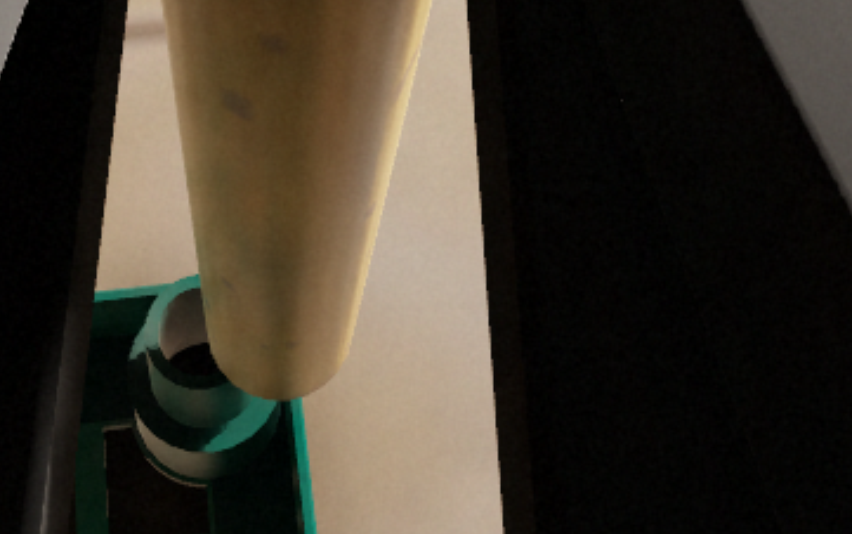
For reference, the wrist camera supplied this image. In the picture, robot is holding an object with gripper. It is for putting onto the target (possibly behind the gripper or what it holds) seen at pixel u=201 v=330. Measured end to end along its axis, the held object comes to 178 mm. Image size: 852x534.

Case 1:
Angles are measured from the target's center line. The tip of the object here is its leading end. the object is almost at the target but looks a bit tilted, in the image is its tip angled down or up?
its tip is angled up.
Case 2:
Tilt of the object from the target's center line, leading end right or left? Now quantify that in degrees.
0 degrees
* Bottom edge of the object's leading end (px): [278, 401]
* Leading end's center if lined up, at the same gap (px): [200, 321]
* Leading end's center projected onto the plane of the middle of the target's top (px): [279, 333]
